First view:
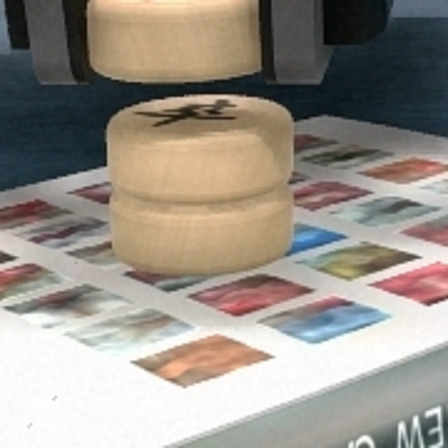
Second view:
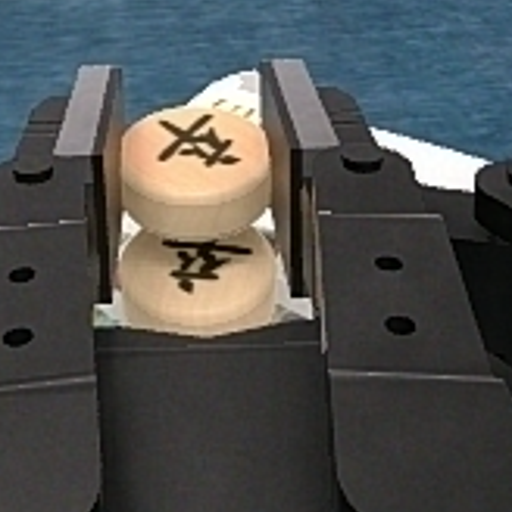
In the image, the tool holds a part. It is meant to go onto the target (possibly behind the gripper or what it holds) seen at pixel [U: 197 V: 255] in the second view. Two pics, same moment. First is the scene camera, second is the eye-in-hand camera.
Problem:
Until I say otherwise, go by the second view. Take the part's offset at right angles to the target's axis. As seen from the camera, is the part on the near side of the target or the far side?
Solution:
far
